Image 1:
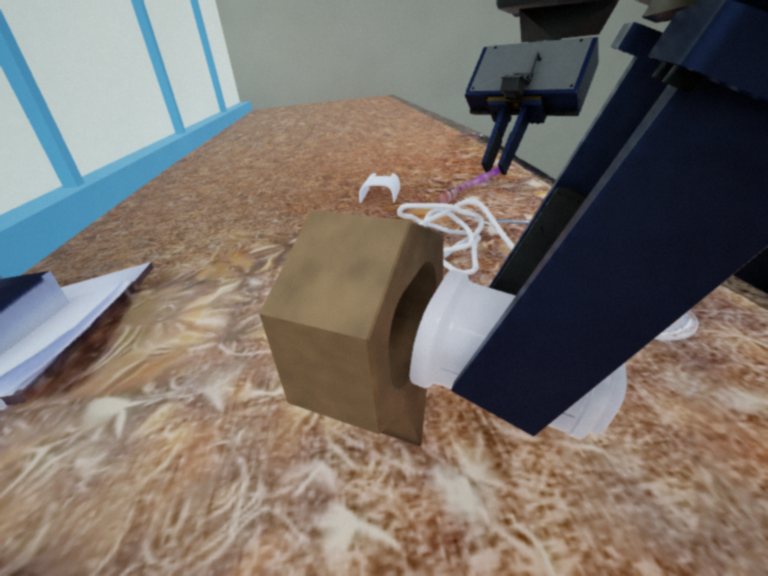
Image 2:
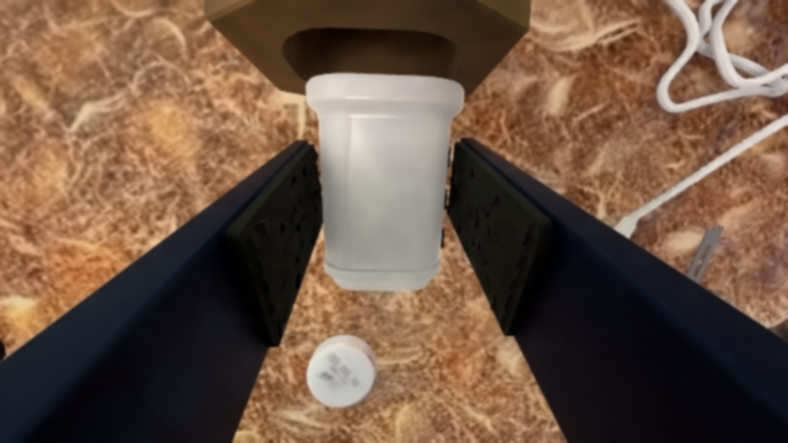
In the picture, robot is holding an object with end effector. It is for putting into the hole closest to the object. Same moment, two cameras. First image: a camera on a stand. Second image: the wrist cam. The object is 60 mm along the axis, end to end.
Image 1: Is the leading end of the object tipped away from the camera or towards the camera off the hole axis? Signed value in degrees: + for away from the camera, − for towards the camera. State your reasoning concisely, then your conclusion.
If it were straight, the object would be seen about 75° from end-on
It's seen about 80° from end-on
Its rear end leans 80 - 75 = 5° away from the camera, so its leading end points towards the camera
Final answer: -5
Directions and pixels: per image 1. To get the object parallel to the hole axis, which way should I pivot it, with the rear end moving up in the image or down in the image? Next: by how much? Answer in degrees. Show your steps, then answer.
Leading end at [432, 324]
50 mm back along its center line: [579, 373]
If it were straight, that would be at [585, 355]
The difference has a component of 18.9 px down in the image
At about 3.17 px/mm, that's 18.9 / 3.17 = 6.0 mm
Its rear end leans asin(6.0 / 50) = 7° that way, so its leading end points up in the image
Final answer: up, 7 deg
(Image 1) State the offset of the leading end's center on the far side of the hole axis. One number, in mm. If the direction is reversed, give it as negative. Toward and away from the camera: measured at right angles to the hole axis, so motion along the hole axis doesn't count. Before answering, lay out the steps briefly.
Image 1: leading end at [432, 324], hole at [415, 323]
Image 2: leading end at [386, 89], hole at [374, 68]
Let g be the gap along the axis, d the offset away from image 1's camera, and s the offset downward in image 1
s ≈ -0.9 mm
In image 1 it looks 5.9 mm out along the axis: 0.96 g + 0.3 d = 5.9
In image 2 it looks 3.5 mm across the axis (right is positive): 0.79 d - 0.61 s = 3.5
Solving: g = 5.0 mm, d = 3.7 mm
Final answer: 3.7
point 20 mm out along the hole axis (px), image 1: [471, 334]
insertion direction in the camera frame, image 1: [-0.91, -0.16, 0.39]
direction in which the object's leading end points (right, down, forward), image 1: [-0.90, -0.29, 0.31]
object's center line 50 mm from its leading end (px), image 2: [382, 250]
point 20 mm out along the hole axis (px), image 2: [373, 141]
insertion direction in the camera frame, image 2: [0.01, -0.99, -0.11]
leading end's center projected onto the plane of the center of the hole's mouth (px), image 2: [386, 71]
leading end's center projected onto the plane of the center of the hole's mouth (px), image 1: [419, 321]
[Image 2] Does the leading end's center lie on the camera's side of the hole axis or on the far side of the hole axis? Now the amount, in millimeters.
far side, 1.6 mm
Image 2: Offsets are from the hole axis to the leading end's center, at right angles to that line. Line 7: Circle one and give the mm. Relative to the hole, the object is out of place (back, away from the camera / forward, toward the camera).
Back, away from the camera, 1.6 mm
